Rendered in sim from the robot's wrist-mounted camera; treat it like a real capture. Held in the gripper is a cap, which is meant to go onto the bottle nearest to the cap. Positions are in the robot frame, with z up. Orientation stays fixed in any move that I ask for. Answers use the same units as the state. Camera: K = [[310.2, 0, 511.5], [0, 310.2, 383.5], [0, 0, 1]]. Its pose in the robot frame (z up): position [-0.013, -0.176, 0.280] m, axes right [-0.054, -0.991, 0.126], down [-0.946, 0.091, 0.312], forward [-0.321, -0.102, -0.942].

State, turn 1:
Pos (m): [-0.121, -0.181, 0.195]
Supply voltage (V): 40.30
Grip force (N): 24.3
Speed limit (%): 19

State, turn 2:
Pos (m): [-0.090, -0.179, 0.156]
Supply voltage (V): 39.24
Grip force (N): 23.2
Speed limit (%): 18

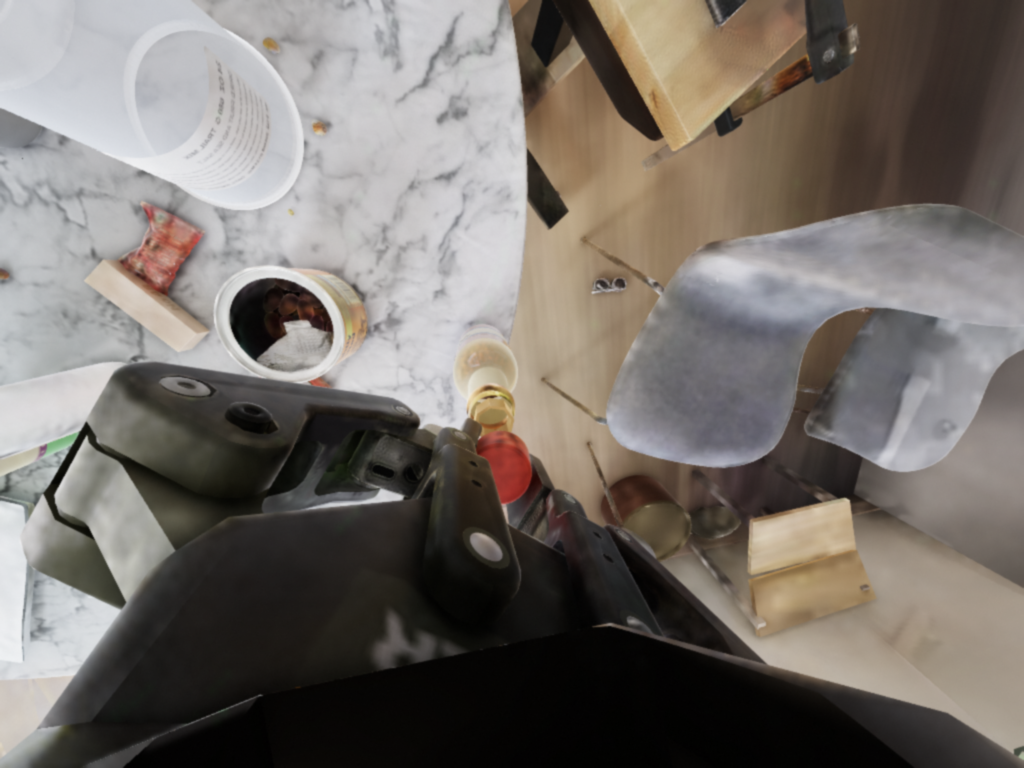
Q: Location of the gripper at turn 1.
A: [-0.121, -0.181, 0.195]
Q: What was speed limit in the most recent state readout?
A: 18%
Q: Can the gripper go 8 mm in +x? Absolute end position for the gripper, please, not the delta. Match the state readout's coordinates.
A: [-0.082, -0.179, 0.156]
